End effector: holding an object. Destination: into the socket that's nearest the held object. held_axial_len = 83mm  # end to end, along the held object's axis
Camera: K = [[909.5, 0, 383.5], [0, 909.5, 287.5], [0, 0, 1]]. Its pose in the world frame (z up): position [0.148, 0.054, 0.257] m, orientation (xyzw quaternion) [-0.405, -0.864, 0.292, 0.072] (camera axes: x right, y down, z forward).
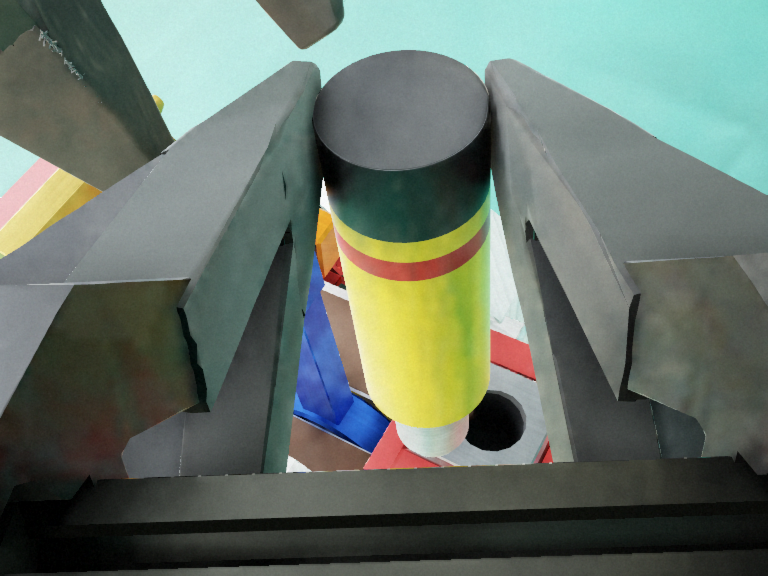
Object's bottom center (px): (433, 430)
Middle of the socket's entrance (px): (491, 419)
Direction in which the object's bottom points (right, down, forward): [0.09, 0.60, 0.79]

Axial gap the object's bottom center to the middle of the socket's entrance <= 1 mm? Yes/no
No
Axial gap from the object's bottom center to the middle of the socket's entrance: 1.90 cm
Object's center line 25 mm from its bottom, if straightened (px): (423, 367)
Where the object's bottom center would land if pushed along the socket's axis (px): (439, 469)
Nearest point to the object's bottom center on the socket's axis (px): (490, 377)

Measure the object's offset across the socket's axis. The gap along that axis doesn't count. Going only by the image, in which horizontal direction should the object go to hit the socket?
Rightward

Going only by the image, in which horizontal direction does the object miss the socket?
Leftward

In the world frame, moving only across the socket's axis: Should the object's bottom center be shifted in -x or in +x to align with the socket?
-x

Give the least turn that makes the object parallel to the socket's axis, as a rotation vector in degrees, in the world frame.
[-1, 3, 0]

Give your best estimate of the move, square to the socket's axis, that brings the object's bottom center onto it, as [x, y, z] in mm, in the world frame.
[-16.0, 1.6, 0.0]

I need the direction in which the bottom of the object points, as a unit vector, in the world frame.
[0.05, 0.02, -1.00]

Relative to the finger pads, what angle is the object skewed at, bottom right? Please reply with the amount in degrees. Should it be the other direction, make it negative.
2

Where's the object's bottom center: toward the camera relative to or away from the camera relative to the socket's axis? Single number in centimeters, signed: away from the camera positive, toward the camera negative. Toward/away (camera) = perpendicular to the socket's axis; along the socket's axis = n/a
-1.05

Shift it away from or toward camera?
Away

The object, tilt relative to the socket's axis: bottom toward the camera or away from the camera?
Toward

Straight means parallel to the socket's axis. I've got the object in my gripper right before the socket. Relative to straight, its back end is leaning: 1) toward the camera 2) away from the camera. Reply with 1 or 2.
2

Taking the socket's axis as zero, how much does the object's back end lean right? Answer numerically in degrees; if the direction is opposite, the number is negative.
1
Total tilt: 3 degrees
